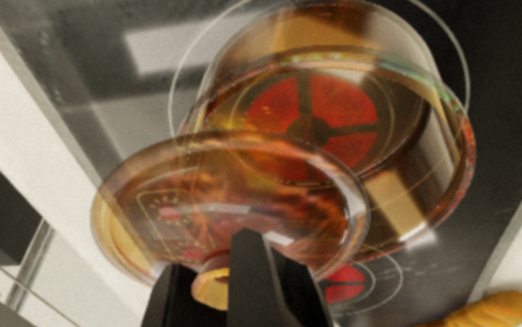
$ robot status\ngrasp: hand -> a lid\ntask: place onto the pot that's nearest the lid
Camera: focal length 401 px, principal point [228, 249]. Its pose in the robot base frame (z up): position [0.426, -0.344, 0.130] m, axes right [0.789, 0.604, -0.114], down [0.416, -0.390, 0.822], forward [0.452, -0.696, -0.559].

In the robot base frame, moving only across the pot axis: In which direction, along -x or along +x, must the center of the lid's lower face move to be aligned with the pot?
+x
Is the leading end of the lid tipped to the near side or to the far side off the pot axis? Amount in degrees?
Near side, 1°
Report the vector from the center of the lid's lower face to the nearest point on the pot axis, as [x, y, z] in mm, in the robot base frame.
[13.6, 21.5, 0.0]
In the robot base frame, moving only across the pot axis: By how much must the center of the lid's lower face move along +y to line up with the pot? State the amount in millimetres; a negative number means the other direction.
+21
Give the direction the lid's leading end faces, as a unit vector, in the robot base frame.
[-0.10, -0.07, -0.99]
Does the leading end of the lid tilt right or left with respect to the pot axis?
Left
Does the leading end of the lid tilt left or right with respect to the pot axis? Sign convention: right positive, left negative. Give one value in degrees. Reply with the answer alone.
-7
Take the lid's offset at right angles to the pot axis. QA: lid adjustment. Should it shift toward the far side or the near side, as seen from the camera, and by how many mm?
Near side, 8 mm
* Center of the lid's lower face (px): [229, 235]
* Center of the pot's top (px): [311, 188]
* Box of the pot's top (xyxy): [177, 57, 467, 262]
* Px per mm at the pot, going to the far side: 2.3
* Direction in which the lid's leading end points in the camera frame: [-0.01, -0.83, 0.56]
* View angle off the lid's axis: 54°
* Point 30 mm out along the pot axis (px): [312, 270]
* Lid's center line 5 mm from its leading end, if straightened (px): [228, 248]
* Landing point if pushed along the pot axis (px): [234, 200]
